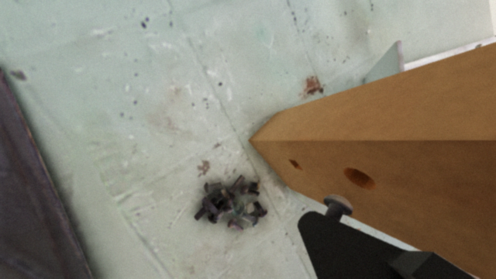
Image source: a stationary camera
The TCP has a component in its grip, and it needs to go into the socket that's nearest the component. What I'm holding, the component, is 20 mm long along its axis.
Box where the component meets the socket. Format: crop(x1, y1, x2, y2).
crop(310, 140, 410, 240)
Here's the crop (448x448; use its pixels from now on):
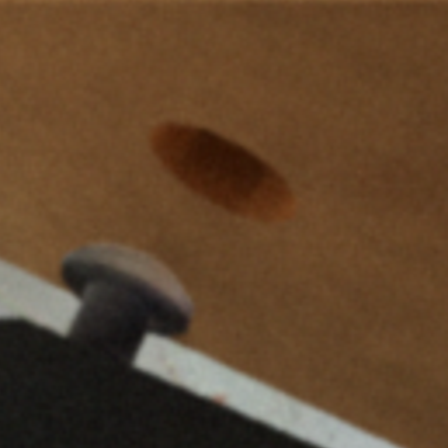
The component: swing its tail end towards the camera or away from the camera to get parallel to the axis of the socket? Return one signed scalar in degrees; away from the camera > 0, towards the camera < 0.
8
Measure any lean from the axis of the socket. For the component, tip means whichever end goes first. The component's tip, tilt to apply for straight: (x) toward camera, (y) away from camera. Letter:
x
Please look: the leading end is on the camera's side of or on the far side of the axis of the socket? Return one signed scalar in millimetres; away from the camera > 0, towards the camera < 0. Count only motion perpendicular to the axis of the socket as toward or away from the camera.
-3.4
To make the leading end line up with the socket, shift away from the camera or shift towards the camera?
away
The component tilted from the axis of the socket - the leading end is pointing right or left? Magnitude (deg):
10° left
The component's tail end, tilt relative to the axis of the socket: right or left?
right
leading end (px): (134,269)
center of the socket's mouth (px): (218,172)
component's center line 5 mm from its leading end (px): (108,324)
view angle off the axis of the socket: 65°
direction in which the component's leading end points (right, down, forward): [0.60, -0.67, 0.43]
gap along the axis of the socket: 12.2 mm
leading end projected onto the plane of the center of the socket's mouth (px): (224,153)
